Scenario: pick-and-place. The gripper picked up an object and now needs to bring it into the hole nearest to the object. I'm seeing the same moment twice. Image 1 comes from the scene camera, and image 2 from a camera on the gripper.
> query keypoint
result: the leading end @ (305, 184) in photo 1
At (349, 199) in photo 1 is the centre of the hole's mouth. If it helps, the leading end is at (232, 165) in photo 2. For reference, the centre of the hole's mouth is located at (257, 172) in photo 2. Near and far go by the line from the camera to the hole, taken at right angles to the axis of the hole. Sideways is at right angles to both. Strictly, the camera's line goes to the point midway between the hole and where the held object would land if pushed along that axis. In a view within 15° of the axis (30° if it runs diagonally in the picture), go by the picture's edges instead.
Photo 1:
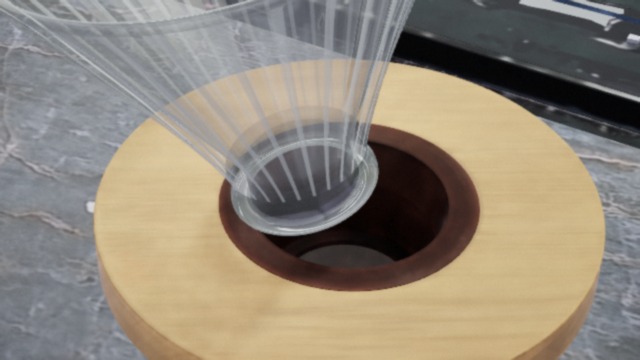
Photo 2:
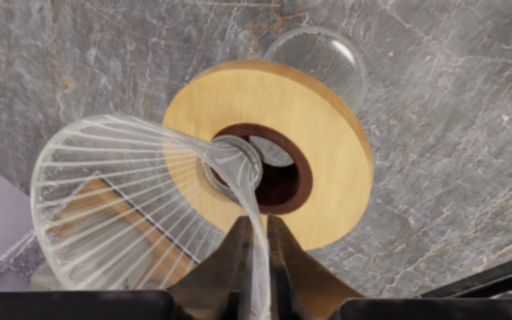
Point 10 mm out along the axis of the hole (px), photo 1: (350, 166)
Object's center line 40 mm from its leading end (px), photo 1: (262, 41)
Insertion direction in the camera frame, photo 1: [-0.02, 0.77, 0.63]
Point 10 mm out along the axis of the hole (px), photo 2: (250, 183)
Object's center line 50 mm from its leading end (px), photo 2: (182, 211)
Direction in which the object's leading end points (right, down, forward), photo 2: [0.35, -0.36, 0.86]
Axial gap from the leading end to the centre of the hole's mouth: 12.9 mm
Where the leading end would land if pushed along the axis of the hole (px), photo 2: (241, 151)
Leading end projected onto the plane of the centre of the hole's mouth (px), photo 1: (304, 228)
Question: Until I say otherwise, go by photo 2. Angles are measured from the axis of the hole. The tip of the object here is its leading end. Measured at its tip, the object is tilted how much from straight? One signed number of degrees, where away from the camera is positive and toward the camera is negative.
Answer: +11.8°
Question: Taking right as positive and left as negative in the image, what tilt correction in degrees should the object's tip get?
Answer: -6.4°
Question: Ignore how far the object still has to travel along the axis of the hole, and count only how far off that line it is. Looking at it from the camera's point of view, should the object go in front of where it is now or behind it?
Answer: behind
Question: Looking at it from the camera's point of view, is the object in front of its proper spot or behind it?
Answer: front
